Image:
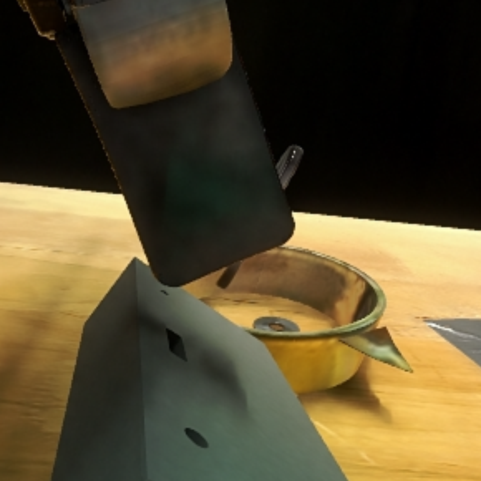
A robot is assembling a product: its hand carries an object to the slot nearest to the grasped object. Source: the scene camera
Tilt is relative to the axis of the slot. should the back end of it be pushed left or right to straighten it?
right
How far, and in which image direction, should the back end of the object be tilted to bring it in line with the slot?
7° to the right
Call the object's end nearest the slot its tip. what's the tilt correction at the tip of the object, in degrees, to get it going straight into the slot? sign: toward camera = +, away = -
+3°
